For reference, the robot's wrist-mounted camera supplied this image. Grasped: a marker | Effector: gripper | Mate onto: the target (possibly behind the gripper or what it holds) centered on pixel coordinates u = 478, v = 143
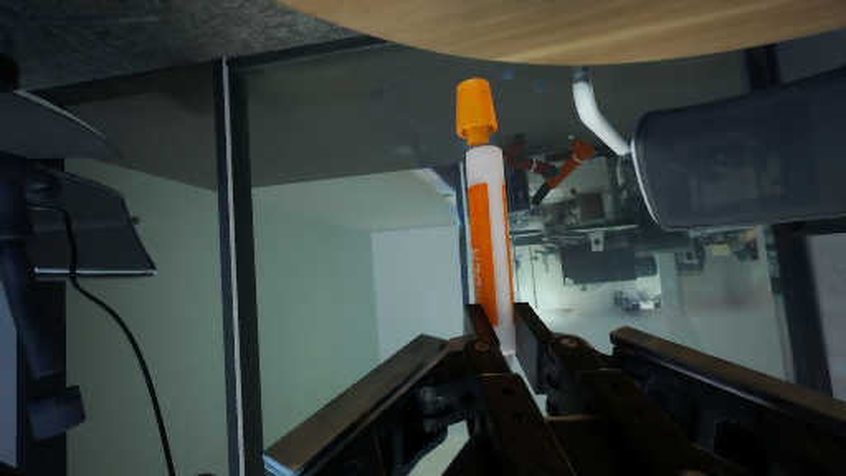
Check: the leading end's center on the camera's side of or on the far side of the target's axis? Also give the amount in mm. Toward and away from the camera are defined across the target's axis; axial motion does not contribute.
Hard to tell from this view: probably between 3.0 mm to the camera's side and 8.0 mm to the far side. I'd look again from closer, or from another side.
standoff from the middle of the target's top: 5.0 mm
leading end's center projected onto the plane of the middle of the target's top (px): (482, 142)
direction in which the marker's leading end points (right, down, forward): [-0.05, -0.99, 0.16]
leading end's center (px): (483, 152)
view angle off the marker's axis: 69°
